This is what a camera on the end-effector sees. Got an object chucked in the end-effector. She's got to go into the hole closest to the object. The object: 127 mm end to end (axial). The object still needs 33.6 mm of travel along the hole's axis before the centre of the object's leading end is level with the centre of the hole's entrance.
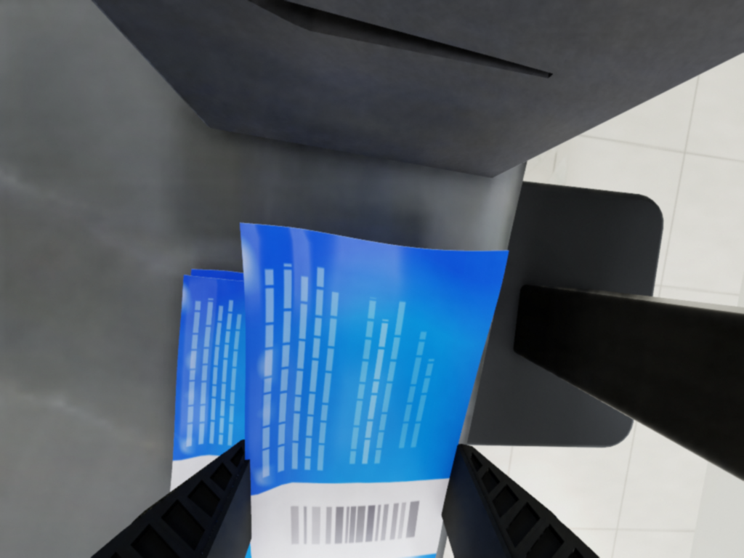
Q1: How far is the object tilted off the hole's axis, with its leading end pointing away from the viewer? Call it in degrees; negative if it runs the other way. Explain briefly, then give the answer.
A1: If it were straight, the object would be seen about 83° from end-on
It's seen about 94° from end-on
Its back end leans 94 - 83 = 11° away from the viewer, so its leading end points toward the viewer
So: -11
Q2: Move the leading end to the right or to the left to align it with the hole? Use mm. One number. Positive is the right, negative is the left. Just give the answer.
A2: 0.3
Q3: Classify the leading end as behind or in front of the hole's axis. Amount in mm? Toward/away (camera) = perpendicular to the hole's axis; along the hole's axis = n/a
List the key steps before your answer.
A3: Leading end at (386,235), hole at (407,45)
Gap along the axis ≈ 33.6 mm
Pushed straight in, it lands at (403,66)
Its miss has a component of 21.6 px away from the viewer
Scale that way ≈ 4.38 px/mm
Offset = 21.6 / 4.38 = 4.9 mm
So: behind, 4.9 mm
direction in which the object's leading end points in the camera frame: [0.10, -0.96, -0.25]
